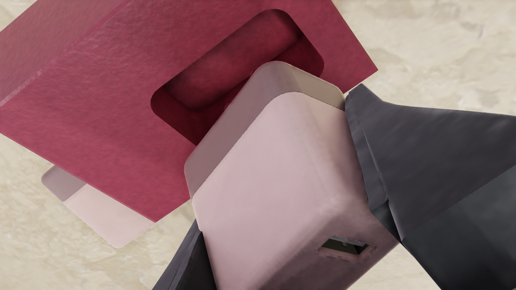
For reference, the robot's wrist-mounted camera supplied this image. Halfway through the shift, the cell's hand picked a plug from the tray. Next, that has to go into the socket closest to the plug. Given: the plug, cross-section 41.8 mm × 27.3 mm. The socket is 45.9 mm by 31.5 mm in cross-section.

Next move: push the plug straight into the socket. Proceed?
No. Roll the plug 20° clockwise, as seen from its back end. Then push it straight in.

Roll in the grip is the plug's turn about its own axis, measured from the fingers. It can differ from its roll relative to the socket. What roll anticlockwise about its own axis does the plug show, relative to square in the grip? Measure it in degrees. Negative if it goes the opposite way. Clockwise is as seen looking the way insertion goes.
15
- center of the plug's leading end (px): x=244, y=89
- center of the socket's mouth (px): x=239, y=85
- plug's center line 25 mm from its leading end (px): x=269, y=151
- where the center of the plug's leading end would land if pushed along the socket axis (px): x=241, y=83
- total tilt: 1°
